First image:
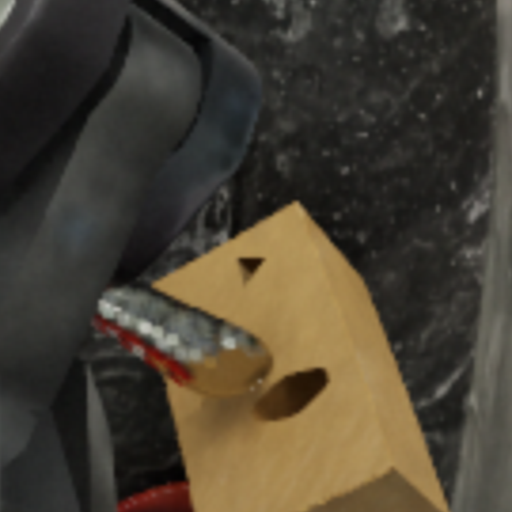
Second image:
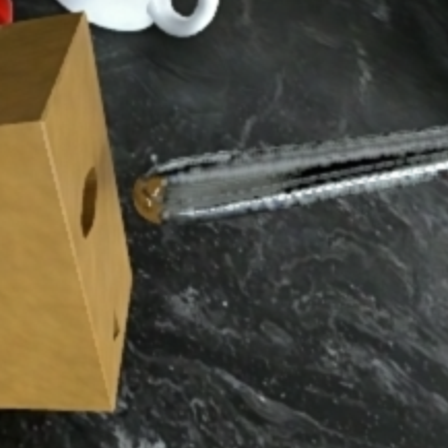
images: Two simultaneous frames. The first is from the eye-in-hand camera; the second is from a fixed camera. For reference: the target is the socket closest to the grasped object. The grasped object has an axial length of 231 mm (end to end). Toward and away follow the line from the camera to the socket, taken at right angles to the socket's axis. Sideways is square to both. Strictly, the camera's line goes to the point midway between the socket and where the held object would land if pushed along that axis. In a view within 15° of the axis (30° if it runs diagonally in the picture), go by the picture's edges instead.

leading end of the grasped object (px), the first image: x=253, y=381
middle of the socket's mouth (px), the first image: x=290, y=395
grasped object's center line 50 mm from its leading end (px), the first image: x=142, y=319
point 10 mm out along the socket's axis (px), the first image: x=275, y=382
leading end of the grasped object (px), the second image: x=133, y=197
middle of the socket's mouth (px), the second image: x=89, y=201
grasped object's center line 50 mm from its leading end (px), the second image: x=359, y=163
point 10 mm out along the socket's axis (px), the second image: x=132, y=198
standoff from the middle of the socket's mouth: 9 mm
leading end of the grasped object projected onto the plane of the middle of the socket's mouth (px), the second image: x=95, y=200
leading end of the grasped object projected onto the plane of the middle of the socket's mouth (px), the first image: x=268, y=393
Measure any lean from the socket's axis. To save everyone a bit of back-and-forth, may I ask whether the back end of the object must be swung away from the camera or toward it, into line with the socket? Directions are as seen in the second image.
Toward
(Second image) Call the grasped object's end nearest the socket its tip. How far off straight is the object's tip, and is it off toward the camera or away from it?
5°, toward the camera
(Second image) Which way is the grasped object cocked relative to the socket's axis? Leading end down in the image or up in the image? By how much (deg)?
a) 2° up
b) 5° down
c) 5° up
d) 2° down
b
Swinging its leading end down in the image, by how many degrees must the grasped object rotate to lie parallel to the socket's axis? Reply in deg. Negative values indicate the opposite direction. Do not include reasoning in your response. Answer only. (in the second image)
-5
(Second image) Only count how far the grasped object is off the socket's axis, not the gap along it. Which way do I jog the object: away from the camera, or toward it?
toward
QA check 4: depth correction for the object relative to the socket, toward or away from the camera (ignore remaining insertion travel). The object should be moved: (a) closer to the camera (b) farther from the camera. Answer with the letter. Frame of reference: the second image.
a
